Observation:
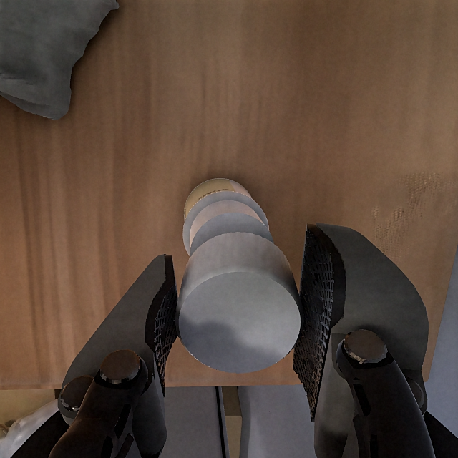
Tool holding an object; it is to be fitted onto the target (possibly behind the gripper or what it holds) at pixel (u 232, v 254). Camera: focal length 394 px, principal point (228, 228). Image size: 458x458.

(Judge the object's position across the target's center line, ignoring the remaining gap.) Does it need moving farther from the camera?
No.

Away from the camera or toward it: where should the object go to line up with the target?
Toward it

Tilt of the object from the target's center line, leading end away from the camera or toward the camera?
Toward
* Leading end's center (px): (237, 282)
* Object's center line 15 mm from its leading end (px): (238, 307)
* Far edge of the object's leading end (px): (252, 325)
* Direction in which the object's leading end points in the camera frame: [0.00, -0.38, 0.92]
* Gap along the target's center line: 17.0 mm
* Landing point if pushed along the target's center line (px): (232, 264)
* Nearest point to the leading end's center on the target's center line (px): (238, 270)
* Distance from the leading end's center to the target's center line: 4.0 mm
